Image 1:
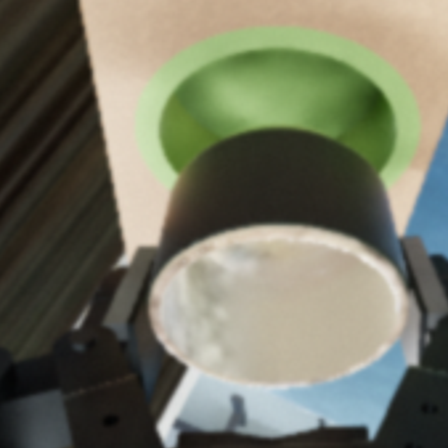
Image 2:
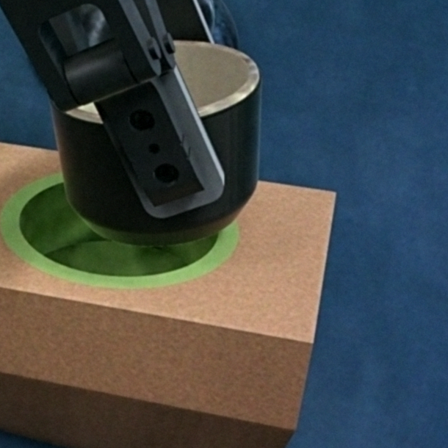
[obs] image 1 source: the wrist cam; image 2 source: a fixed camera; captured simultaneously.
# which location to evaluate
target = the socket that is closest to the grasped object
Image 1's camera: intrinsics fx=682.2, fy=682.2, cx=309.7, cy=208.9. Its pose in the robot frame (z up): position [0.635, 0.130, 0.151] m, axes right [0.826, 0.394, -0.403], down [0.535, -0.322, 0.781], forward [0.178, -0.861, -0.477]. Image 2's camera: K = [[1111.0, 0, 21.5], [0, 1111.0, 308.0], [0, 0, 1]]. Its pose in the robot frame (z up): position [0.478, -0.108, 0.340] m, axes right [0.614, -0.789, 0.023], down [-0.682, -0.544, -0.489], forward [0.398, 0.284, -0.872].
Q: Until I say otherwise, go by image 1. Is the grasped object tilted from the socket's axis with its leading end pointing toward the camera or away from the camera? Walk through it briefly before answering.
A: Leading end at x=279, y=193
30 mm back along its center line: x=279, y=280
If it were straight, that would be at x=280, y=290
The difference has a component of 9.4 px toward the camera
At about 2.17 px/mm, that's 9.4 / 2.17 = 4.3 mm
Its back end leans asin(4.3 / 30) = 8° that way, so its leading end points away from the camera
So: away

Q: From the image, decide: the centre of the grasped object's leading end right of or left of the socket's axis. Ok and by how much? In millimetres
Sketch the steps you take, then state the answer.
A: Leading end at x=279, y=193, socket at x=278, y=141
Gap along the axis ≈ 6.9 mm
Pushed straight in, it lands at x=279, y=174
Its miss has a component of 0.8 px right
Scale that way ≈ 3.75 px/mm
Offset = 0.8 / 3.75 = 0.2 mm
So: right, 0.2 mm

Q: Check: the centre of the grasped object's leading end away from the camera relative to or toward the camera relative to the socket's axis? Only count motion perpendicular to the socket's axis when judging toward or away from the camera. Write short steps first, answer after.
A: Image 1: leading end at x=279, y=193, socket at x=278, y=141
Image 2: leading end at x=162, y=207, socket at x=118, y=222
Let g be the gap along the axis, d the offset away from image 1's camera, and s the offset to the right in image 1
s ≈ 0.2 mm
In image 1 it looks 13.9 mm out along the axis: 0.73 g + 0.68 d = 13.9
In image 2 it looks 12.9 mm across the axis (right is positive): 0.99 d + 0.11 s = 12.9
Solving: g = 6.9 mm, d = 13.0 mm
So: away
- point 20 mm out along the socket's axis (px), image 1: x=278, y=202
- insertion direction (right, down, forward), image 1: [-0.03, -0.80, 0.61]
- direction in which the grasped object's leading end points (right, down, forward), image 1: [-0.03, -0.70, 0.71]
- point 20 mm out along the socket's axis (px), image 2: x=122, y=164
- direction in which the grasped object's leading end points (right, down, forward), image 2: [0.13, 0.83, 0.54]
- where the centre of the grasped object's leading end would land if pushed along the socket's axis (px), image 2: x=160, y=227
